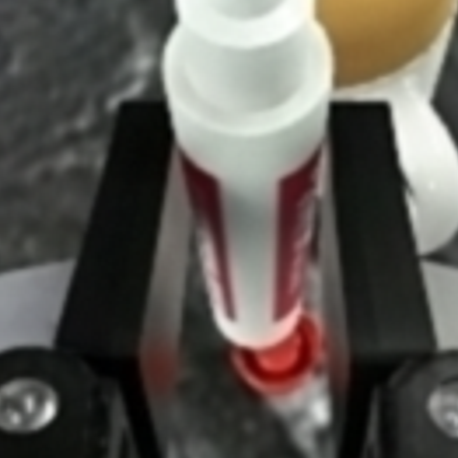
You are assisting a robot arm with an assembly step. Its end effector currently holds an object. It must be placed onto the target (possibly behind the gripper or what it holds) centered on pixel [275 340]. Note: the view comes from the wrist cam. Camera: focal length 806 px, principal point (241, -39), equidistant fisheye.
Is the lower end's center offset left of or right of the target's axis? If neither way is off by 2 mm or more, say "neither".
left
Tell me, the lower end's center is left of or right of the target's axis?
left
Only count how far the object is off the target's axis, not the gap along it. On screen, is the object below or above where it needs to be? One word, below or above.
above
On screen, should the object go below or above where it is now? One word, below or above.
below
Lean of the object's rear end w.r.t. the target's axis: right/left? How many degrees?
2.0 degrees right
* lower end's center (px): (256, 308)
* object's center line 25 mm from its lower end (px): (255, 271)
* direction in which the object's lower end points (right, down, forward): [0.03, 0.64, 0.77]
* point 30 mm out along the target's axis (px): (270, 309)
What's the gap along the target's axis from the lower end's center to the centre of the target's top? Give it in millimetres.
Unclear from nearly end-on: roughly 0 to 10 mm. A side view would help.
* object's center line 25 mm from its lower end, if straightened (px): (250, 278)
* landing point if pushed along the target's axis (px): (257, 310)
